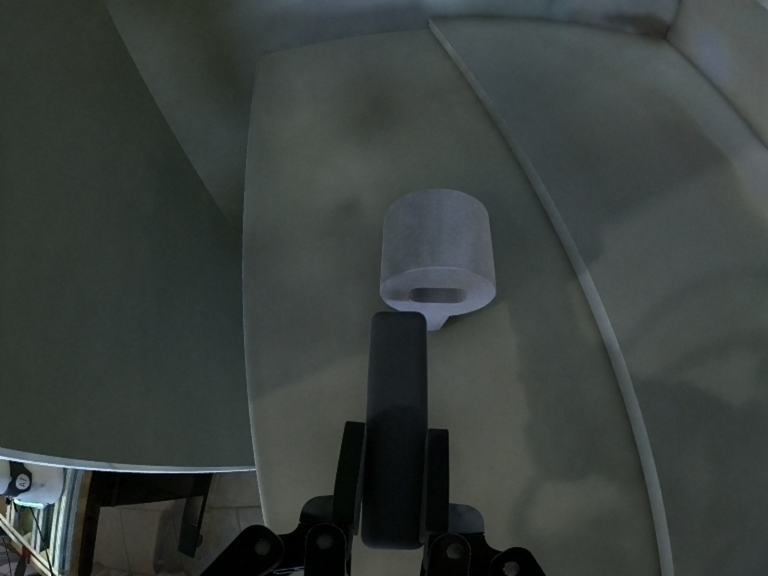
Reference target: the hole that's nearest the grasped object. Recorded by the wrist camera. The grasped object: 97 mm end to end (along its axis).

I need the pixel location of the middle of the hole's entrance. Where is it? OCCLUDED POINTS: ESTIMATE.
(438, 295)
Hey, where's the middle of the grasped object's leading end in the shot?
(398, 314)
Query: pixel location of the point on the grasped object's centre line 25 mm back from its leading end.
(397, 369)
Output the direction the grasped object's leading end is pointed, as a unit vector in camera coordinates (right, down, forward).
[0.03, -0.87, 0.49]
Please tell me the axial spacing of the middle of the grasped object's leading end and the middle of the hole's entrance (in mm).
9.1
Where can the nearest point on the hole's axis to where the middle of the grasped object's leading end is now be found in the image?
(438, 315)
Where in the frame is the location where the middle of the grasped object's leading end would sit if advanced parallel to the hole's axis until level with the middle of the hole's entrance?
(399, 294)
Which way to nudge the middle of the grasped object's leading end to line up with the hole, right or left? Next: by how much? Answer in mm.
17.1 mm right
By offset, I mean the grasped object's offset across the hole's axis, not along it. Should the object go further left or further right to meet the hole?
right
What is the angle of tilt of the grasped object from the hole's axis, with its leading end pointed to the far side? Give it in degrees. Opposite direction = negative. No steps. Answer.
3.7
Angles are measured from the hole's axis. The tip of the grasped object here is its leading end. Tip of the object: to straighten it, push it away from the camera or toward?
Toward
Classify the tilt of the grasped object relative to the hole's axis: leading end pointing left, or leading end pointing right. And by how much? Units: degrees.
1.3° left
